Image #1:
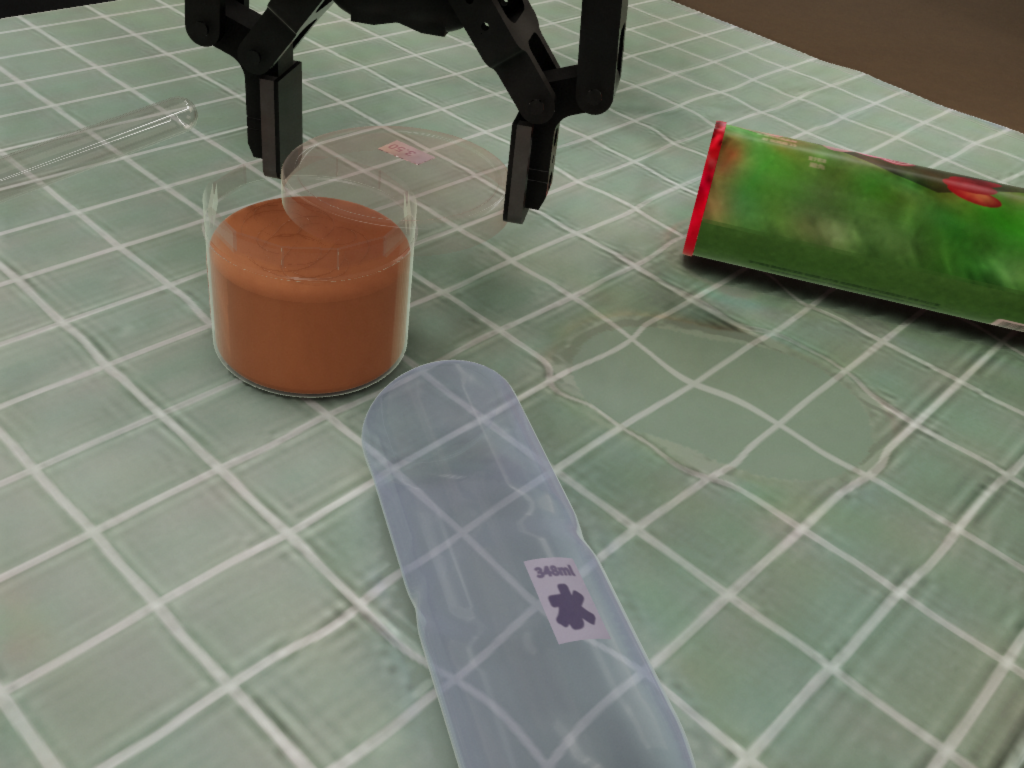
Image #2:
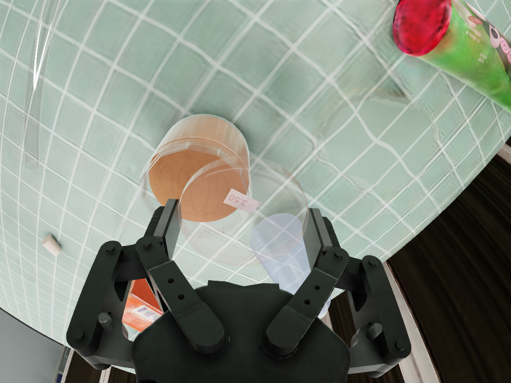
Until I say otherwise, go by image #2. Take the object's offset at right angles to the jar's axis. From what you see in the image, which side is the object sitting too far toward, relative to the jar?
The right
